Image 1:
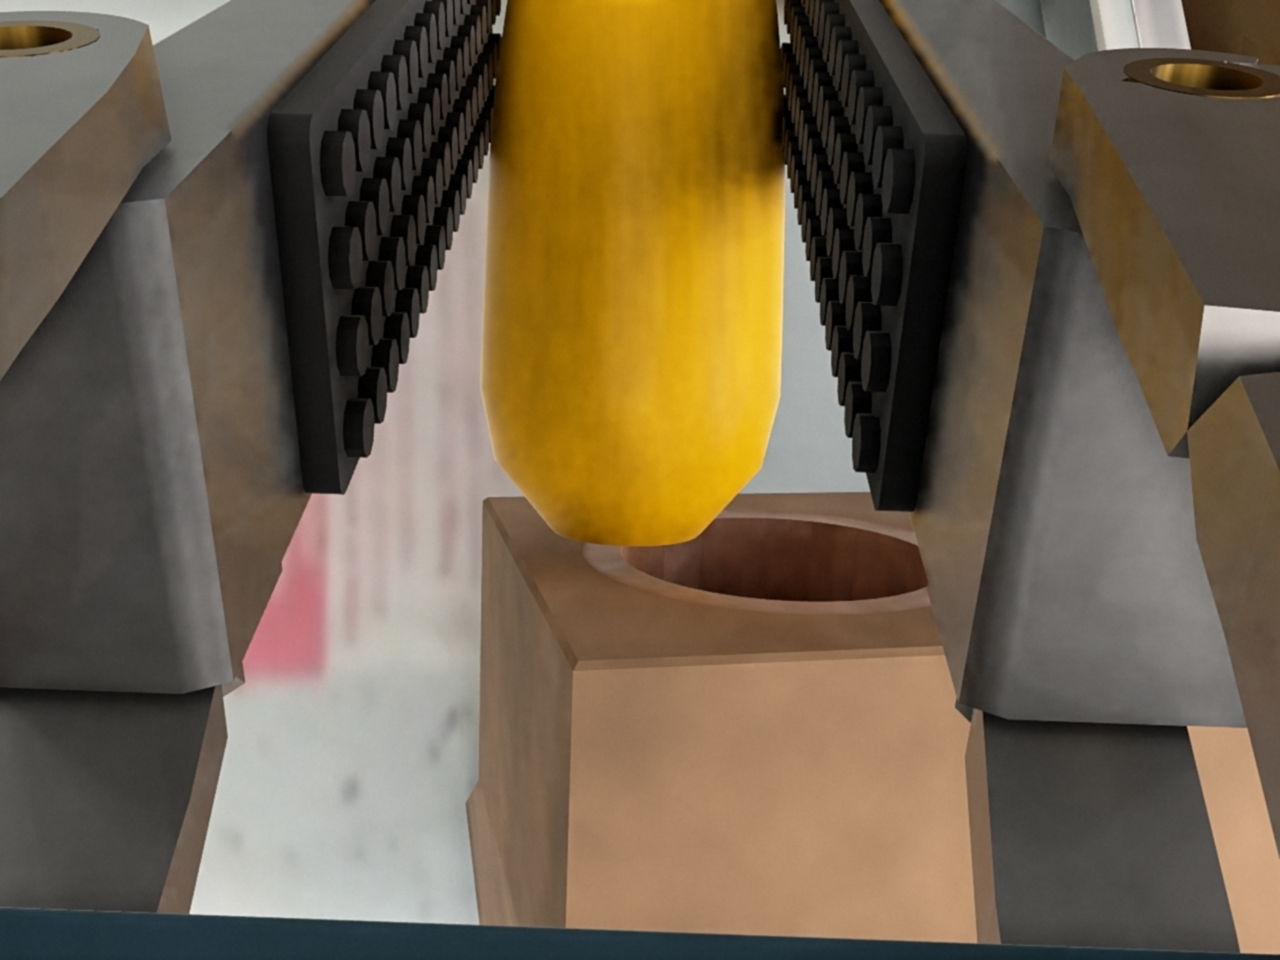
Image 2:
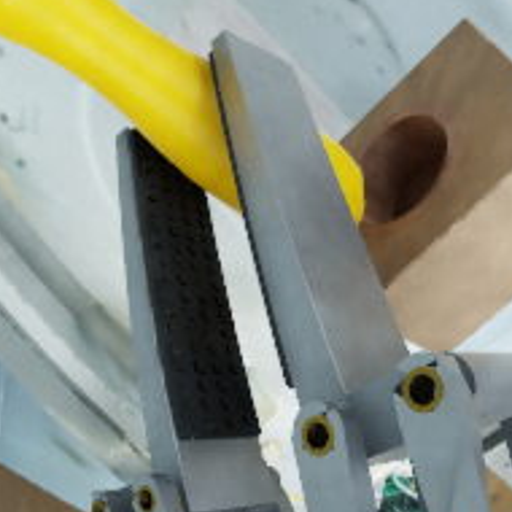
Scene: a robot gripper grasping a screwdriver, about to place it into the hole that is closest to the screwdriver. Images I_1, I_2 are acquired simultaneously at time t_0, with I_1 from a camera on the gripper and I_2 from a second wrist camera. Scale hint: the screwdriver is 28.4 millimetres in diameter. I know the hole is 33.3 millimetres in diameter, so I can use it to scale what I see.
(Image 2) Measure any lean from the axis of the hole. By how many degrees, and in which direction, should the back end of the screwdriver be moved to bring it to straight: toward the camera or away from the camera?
2.0°, toward the camera
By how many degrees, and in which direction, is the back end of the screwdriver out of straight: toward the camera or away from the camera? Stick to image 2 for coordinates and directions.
2.0°, away from the camera
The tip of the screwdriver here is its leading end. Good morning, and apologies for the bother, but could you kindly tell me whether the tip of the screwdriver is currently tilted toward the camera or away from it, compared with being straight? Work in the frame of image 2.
Toward
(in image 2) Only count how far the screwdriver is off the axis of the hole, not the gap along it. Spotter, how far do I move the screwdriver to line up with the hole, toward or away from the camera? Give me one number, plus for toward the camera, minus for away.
+1 mm
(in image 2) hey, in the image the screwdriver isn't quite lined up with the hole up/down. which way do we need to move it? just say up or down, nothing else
up
